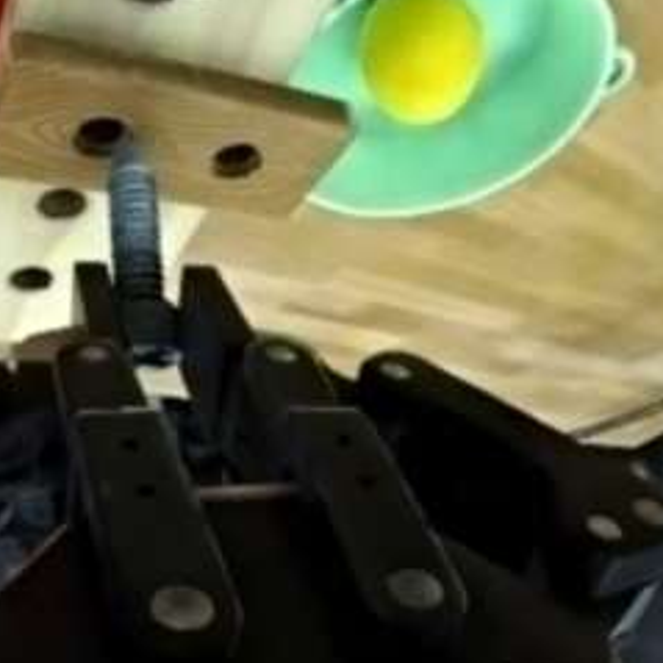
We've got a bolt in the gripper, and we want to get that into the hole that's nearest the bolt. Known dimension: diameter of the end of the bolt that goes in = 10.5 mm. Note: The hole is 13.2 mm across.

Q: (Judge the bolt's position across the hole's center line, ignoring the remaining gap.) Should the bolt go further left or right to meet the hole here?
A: left

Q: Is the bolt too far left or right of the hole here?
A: right

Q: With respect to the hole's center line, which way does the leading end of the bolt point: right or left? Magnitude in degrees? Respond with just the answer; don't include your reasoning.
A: Right, 3.5 deg

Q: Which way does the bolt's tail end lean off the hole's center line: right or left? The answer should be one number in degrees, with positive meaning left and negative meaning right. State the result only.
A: 3.5

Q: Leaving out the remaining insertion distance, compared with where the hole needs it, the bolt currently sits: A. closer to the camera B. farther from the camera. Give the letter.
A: B

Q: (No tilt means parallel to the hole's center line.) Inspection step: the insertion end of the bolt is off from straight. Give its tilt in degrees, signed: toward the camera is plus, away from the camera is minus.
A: 6.4°

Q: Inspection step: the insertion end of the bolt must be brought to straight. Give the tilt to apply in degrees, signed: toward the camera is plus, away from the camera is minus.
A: -6.4°

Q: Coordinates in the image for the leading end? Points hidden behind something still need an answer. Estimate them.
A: [129, 148]

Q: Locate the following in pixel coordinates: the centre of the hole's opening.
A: [101, 138]

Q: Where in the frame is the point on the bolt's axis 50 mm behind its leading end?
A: [142, 350]

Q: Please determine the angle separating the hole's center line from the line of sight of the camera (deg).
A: 48.9 deg

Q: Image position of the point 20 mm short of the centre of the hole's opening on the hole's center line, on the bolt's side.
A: [109, 206]

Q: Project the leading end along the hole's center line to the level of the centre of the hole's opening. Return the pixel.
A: [128, 141]
